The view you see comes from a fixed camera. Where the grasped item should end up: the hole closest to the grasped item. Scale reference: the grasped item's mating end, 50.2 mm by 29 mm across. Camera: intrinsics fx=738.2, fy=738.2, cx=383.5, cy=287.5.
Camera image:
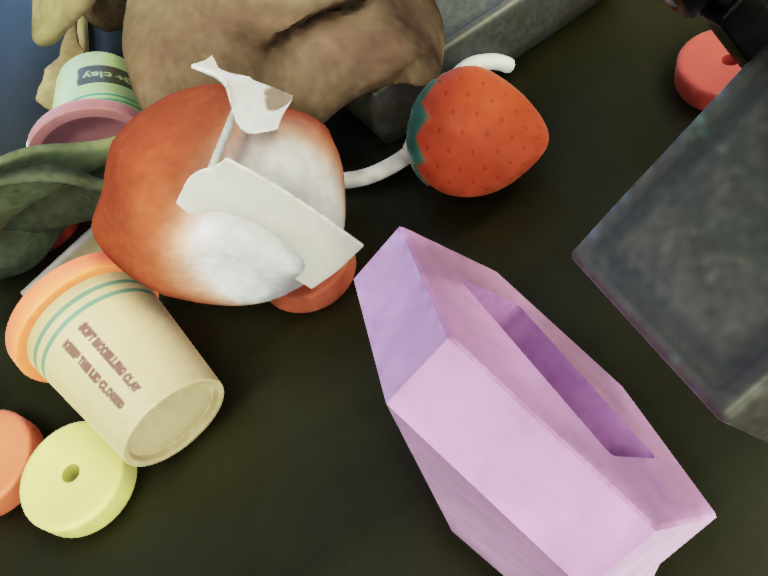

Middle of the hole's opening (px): [556, 367]
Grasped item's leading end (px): [667, 349]
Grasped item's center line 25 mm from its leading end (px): [761, 260]
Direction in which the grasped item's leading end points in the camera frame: [-0.60, 0.73, 0.33]
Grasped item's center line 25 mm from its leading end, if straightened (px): [762, 261]
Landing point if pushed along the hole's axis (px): [593, 418]
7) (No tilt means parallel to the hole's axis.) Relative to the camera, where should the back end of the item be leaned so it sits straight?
Away from the camera
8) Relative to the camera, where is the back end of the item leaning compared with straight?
Toward the camera
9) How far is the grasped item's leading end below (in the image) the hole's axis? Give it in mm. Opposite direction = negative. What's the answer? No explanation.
13.4
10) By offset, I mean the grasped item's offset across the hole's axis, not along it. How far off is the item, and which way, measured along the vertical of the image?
13.4 mm toward the bottom
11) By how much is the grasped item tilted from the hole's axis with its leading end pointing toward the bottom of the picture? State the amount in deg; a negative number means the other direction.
1
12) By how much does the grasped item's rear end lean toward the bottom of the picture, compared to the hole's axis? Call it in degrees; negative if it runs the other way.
-1
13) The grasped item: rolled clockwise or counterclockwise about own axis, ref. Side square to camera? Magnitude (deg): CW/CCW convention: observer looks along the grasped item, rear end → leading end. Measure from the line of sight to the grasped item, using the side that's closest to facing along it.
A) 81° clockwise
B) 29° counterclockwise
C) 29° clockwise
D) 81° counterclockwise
C
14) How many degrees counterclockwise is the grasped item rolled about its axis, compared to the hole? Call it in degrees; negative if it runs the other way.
-13
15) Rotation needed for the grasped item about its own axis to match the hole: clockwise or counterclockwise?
Counterclockwise
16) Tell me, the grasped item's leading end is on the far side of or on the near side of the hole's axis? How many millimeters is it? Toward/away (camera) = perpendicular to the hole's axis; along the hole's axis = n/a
Near side, 10.3 mm
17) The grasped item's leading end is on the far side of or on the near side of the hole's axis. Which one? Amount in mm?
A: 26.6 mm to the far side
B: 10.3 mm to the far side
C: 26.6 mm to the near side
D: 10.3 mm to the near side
D
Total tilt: 3°
